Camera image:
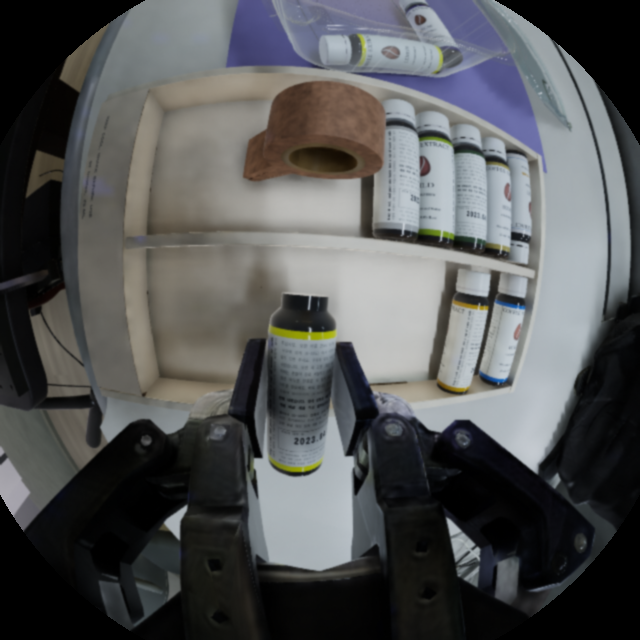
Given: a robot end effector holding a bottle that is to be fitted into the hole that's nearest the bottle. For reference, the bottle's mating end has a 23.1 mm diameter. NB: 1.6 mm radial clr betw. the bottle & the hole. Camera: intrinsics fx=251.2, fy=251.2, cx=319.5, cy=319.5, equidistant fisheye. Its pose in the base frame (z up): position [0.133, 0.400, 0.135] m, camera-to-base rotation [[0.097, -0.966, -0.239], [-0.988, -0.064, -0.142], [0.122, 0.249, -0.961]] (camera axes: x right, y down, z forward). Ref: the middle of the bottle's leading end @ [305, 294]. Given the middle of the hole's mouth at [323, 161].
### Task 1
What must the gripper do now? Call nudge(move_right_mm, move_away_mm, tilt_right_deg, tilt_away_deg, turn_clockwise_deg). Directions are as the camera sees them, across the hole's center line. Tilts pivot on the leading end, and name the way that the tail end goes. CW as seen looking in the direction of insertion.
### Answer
nudge(1.7, 9.1, -1, 6, 0)
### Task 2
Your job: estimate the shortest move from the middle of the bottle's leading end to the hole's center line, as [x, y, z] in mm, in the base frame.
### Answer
[0.0, -2.4, -8.9]
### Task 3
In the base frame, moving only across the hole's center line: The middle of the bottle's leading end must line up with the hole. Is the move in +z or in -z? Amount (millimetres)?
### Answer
-z, 8.9 mm
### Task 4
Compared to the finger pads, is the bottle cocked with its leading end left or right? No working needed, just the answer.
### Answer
right
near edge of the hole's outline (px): [324, 147]
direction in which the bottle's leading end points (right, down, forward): [0.08, -0.99, -0.14]
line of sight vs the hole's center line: 68 degrees
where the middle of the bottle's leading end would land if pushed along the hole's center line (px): [319, 151]
